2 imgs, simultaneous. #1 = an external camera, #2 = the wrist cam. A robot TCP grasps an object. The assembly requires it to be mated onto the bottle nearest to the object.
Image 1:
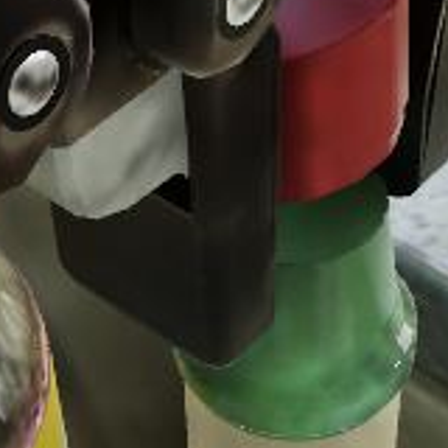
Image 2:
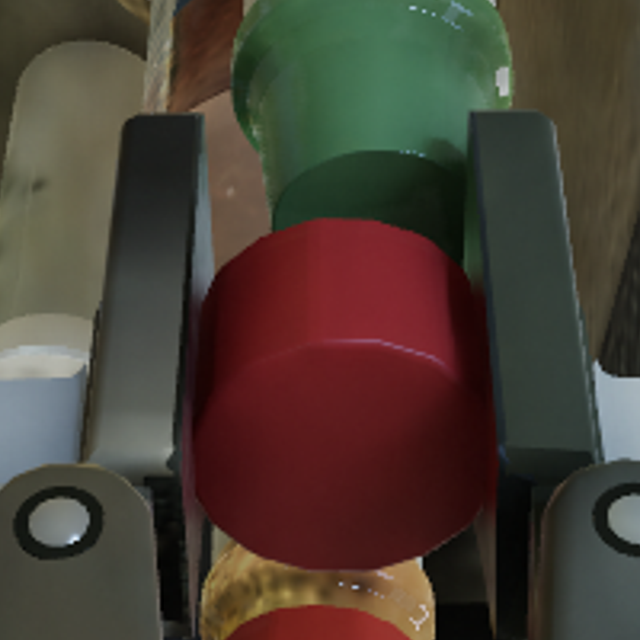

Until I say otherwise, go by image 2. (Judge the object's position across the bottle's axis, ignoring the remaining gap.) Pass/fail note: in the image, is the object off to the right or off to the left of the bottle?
Off to the left
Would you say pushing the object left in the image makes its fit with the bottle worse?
Yes
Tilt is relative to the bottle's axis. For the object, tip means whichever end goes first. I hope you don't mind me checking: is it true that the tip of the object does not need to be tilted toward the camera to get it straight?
No
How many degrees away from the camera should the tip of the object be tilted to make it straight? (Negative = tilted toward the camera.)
-5°
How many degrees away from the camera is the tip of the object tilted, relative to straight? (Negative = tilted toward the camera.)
5°
